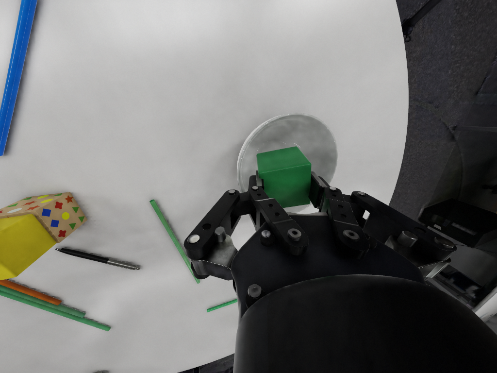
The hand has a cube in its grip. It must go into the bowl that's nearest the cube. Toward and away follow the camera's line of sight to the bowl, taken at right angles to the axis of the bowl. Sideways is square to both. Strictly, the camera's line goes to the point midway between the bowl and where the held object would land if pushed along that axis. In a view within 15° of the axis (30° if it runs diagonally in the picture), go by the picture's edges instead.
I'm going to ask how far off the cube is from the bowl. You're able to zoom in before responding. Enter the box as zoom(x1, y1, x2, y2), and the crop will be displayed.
zoom(160, 10, 440, 290)
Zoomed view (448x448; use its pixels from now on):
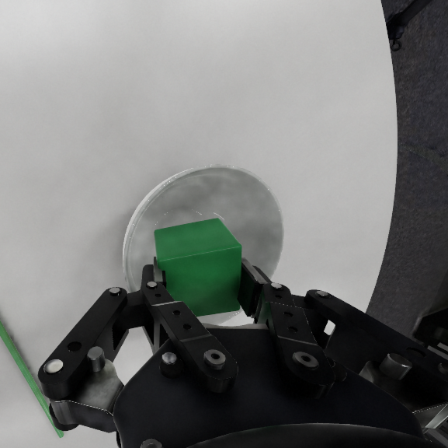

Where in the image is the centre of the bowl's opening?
(207, 260)

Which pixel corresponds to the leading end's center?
(188, 252)

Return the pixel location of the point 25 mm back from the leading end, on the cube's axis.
(194, 267)

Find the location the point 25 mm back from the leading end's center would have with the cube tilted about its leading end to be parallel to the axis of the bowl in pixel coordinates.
(203, 263)

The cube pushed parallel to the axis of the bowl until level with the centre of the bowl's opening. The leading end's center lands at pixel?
(183, 247)

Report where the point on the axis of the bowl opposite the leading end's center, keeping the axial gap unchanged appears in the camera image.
(214, 265)

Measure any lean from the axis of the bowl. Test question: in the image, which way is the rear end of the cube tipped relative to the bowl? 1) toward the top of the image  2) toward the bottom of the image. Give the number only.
2

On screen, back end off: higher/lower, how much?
Lower, 14°

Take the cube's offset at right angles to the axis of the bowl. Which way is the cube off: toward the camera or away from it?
Toward the camera, 27.5 mm.

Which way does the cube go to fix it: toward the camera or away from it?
Away from the camera, 27.5 mm.

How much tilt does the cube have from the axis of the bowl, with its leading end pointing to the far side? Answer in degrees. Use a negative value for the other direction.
7

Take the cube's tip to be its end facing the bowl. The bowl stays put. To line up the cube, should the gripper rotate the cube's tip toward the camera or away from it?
Rotate the tip 7° toward the camera.

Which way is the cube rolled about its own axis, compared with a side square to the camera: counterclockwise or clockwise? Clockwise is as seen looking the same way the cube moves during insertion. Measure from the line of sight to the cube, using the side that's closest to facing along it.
clockwise

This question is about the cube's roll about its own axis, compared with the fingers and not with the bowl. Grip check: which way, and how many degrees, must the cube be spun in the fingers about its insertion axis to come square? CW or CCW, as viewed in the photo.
CW 11°

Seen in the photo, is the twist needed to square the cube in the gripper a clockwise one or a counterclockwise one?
It's a clockwise twist.
